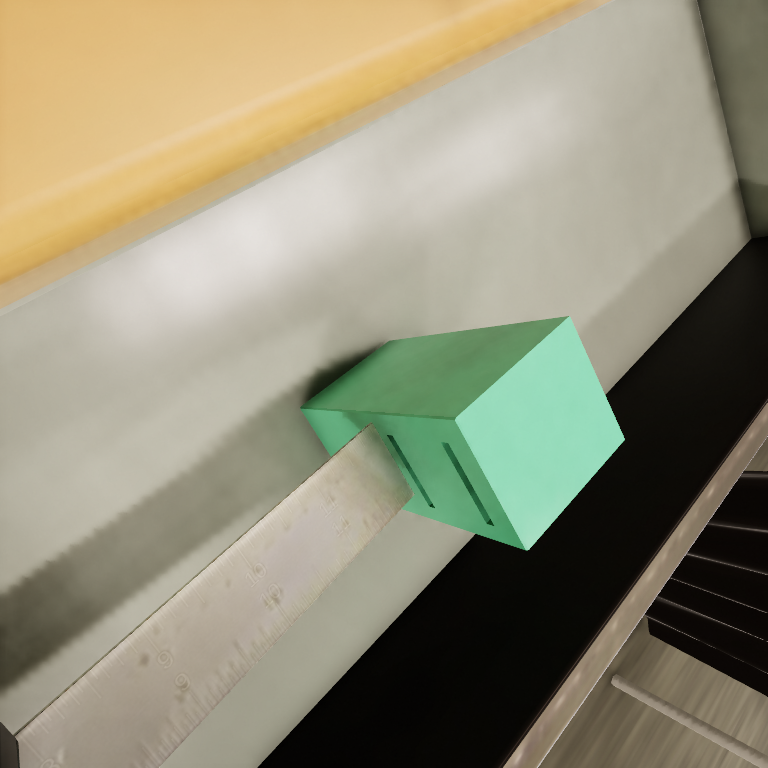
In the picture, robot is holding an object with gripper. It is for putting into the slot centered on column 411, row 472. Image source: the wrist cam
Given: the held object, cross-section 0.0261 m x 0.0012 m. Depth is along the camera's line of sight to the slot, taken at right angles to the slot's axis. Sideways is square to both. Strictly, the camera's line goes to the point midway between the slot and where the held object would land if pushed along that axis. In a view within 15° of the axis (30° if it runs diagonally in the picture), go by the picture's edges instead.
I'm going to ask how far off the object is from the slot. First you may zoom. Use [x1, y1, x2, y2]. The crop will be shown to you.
[70, 310, 470, 710]
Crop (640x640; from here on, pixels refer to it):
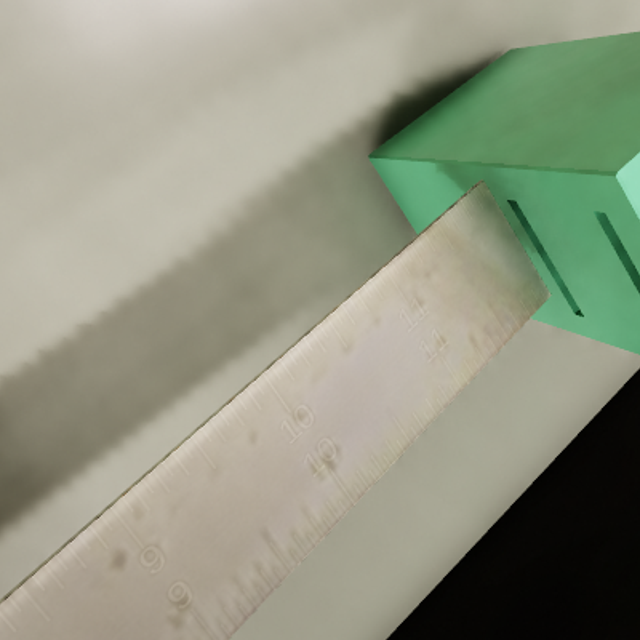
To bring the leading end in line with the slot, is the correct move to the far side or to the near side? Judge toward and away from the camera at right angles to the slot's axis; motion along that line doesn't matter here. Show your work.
Leading end at x=516, y=238, slot at x=546, y=259
Gap along the axis ≈ 4.4 mm
Pushed straight in, it lands at x=533, y=223
Its miss has a component of 13.9 px to the near side
Scale that way ≈ 2.05 px/mm
Offset = 13.9 / 2.05 = 6.8 mm
Answer: far side
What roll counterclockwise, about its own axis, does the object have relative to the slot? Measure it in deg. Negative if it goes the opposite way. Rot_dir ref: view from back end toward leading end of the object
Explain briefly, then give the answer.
Across its leading end, its midline runs from x=481, y=179 to x=550, y=295
Matched to the slot, that would run from x=483, y=179 to x=548, y=295
So it's rolled about 2° counterclockwise
Answer: 2
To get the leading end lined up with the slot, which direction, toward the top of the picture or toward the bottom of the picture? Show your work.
Leading end at x=516, y=238, slot at x=546, y=259
Gap along the axis ≈ 4.4 mm
Pushed straight in, it lands at x=533, y=223
Its miss has a component of 35.3 px toward the top of the picture
Scale that way ≈ 5.35 px/mm
Offset = 35.3 / 5.35 = 6.6 mm
Answer: down
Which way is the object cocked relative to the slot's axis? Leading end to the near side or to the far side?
far side
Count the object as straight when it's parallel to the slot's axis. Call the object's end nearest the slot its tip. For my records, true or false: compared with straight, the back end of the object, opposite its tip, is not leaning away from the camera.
True
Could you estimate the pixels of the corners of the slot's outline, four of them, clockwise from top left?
x=506, y=199, x=515, y=200, x=584, y=317, x=575, y=314
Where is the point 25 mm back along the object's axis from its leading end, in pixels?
x=424, y=327
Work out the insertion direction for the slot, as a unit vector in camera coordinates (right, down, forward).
[0.71, -0.56, 0.43]
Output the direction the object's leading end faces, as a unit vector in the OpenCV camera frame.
[0.63, -0.52, 0.58]
